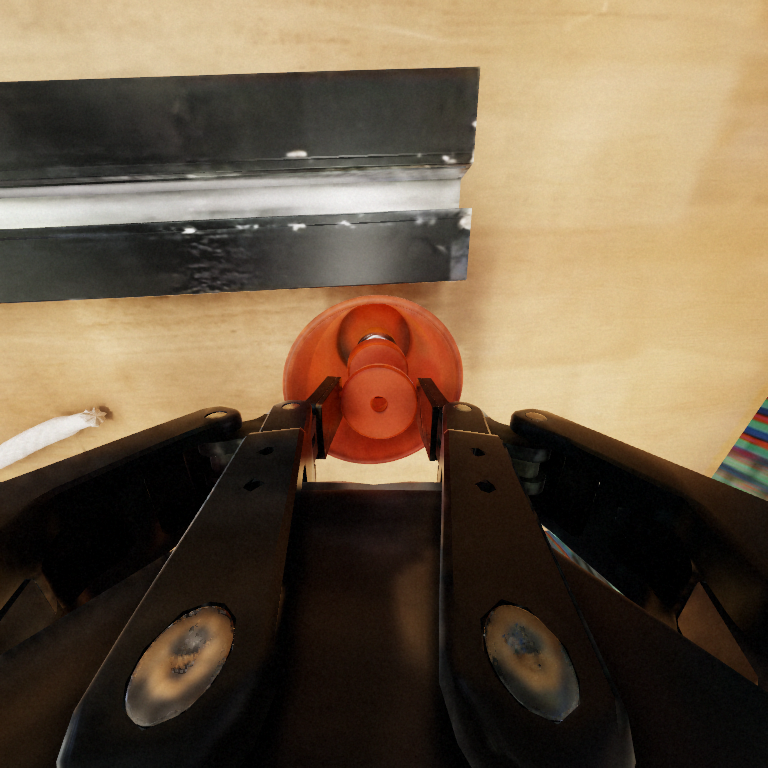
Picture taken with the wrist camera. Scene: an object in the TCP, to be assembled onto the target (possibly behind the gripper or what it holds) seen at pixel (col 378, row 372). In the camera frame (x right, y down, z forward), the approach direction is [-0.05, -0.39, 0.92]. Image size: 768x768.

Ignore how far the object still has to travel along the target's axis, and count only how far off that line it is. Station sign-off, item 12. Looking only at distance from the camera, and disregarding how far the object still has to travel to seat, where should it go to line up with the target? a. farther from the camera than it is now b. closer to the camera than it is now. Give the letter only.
b
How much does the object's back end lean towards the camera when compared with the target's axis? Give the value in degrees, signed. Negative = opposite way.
+7.4
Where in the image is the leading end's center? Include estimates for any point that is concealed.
[379, 398]
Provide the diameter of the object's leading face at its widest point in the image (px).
73
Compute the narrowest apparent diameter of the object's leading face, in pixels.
68
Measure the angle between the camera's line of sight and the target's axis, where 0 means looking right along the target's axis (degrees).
20.6
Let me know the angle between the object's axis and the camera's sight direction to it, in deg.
19.6
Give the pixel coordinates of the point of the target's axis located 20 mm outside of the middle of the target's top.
[379, 385]
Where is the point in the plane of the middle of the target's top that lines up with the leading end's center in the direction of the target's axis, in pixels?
[378, 379]
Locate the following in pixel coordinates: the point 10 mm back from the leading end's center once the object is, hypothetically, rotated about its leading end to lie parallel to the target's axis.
[380, 408]
